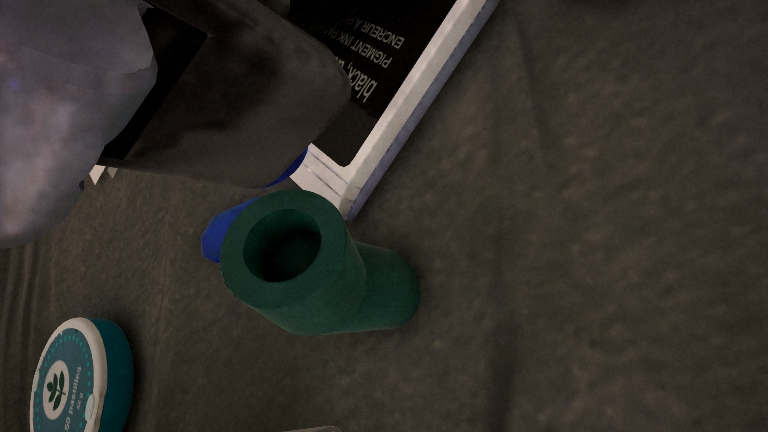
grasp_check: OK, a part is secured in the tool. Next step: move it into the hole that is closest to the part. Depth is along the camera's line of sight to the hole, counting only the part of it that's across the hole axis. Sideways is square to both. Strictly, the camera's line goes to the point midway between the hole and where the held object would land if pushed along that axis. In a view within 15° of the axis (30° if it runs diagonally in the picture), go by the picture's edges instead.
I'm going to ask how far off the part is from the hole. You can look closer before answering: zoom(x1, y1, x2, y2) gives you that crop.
zoom(190, 90, 460, 360)
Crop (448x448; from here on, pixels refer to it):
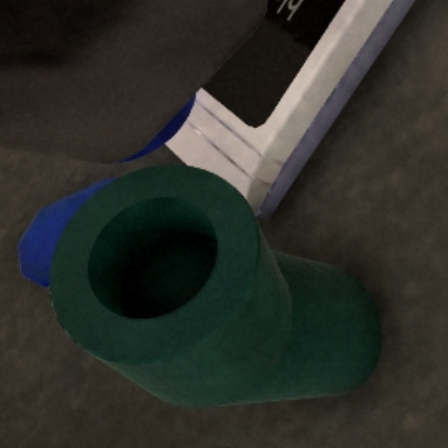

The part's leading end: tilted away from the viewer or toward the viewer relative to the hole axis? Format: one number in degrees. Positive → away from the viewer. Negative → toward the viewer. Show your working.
Leading end at (120, 94)
10 mm back along its center line: (81, 37)
If it were straight, that would be at (79, 28)
The difference has a component of 8.0 px toward the viewer
At about 7.32 px/mm, that's 8.0 / 7.32 = 1.1 mm
Its rear end leans asin(1.1 / 10) = 6° that way, so its leading end points away from the viewer
Final answer: 6

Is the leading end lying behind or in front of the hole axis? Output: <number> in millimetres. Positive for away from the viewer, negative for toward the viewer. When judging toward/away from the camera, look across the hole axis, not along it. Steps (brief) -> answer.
Leading end at (120, 94), hole at (152, 255)
Gap along the axis ≈ 25.1 mm
Pushed straight in, it lands at (190, 205)
Its miss has a component of 18.4 px away from the viewer
Scale that way ≈ 6.04 px/mm
Offset = 18.4 / 6.04 = 3.0 mm
Final answer: 3.0
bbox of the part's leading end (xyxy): [43, 29, 198, 165]
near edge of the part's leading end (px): (162, 147)
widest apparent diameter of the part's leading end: 160 px
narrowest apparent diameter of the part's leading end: 128 px
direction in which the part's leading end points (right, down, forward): [0.09, 0.38, 0.92]
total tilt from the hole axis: 7°
